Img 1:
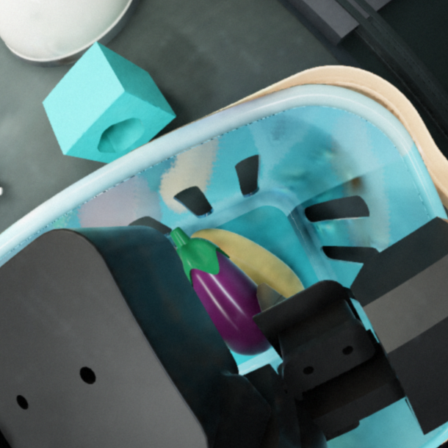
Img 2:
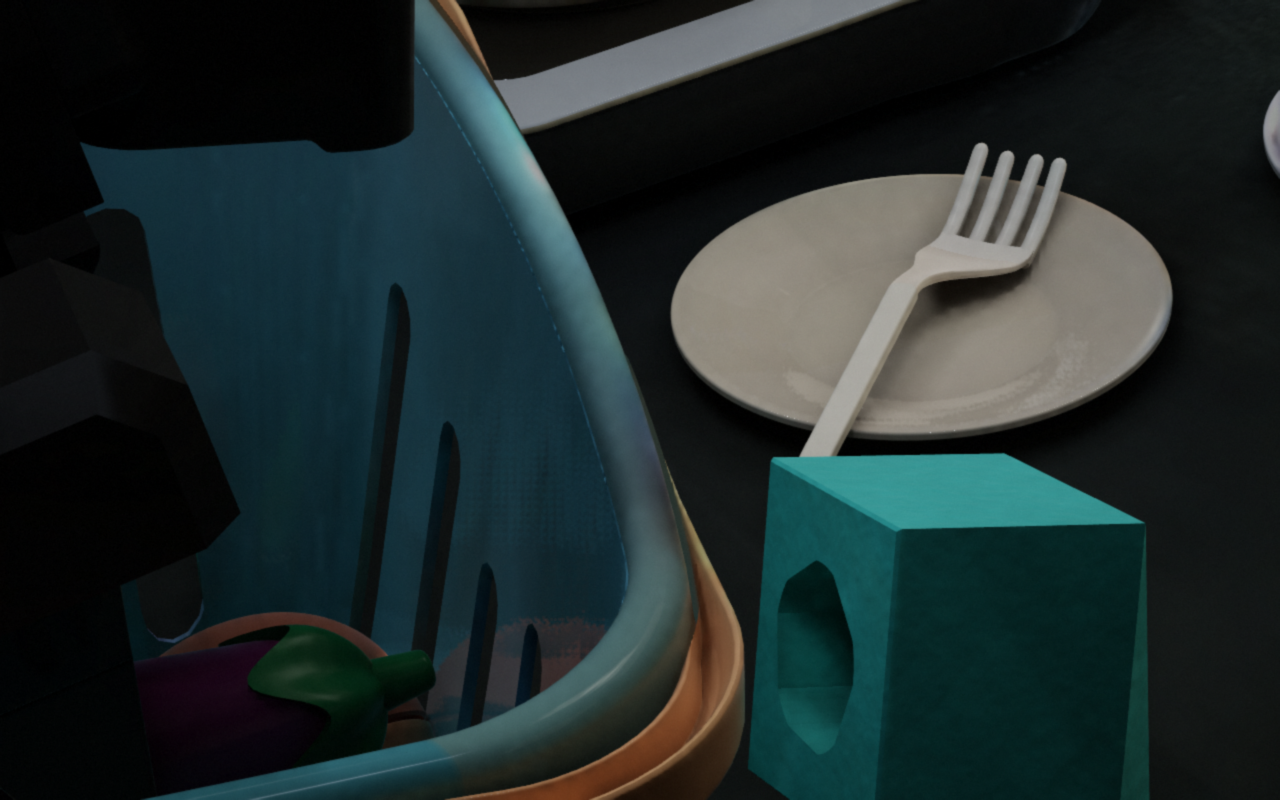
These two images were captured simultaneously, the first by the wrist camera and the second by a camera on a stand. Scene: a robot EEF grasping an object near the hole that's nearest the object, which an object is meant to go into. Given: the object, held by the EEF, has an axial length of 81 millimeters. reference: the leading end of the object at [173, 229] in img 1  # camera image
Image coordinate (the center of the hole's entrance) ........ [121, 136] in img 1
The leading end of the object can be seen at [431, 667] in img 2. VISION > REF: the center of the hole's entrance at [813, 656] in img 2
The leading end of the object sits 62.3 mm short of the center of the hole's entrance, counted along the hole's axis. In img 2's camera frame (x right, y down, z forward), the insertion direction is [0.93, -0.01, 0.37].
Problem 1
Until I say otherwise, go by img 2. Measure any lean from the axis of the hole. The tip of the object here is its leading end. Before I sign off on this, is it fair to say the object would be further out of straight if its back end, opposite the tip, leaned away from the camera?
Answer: Yes

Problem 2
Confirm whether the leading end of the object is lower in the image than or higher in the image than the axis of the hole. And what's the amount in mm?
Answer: Higher, 0.5 mm

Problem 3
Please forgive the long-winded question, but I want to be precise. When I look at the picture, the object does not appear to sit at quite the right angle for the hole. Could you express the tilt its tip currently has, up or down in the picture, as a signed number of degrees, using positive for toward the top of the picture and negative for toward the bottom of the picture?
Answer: +17°

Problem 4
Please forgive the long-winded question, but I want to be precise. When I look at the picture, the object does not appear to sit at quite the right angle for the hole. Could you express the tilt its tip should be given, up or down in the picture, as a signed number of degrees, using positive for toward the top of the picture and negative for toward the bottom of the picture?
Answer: -17°
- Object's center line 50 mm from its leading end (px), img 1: [233, 305]
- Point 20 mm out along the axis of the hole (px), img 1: [136, 163]
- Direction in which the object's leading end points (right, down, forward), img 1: [-0.59, -0.80, -0.12]
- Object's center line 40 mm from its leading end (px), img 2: [178, 756]
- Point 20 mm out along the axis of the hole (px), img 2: [693, 661]
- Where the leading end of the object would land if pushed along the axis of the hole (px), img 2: [813, 653]
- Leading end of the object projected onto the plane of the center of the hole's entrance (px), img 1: [120, 136]
